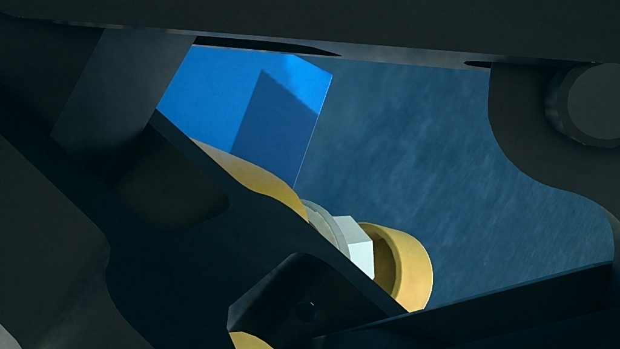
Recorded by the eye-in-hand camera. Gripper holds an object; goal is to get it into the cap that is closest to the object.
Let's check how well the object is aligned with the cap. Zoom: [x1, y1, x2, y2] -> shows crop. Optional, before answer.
[260, 139, 470, 349]
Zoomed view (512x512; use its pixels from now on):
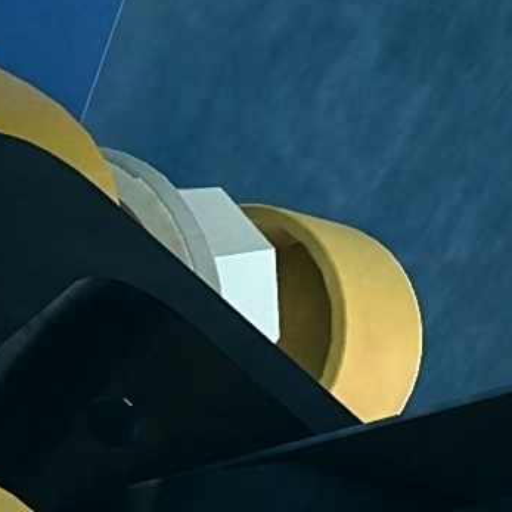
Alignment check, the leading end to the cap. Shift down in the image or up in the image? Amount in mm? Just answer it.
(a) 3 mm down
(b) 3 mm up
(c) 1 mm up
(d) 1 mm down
a
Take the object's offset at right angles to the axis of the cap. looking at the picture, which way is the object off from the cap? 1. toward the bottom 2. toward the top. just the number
2
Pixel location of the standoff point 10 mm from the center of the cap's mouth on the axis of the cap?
[187, 319]
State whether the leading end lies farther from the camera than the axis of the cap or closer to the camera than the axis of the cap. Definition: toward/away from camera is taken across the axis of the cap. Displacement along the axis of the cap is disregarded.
closer
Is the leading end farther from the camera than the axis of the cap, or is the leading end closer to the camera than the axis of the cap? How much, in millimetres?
2 mm closer
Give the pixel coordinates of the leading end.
[191, 290]
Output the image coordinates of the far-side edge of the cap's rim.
[156, 312]
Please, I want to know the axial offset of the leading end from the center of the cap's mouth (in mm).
13
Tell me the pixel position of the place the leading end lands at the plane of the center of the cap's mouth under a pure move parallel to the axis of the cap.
[259, 302]
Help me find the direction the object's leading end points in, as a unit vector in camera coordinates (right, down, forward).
[0.63, 0.01, 0.77]
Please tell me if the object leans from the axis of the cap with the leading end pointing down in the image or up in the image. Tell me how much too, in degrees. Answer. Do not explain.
12° up
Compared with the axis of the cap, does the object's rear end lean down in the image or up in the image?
down
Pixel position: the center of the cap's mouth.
[239, 327]
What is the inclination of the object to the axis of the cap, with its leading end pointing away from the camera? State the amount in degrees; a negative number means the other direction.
3
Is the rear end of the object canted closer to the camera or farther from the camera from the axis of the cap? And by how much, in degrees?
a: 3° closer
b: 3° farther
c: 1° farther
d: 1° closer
a
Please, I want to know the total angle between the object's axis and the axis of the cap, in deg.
12
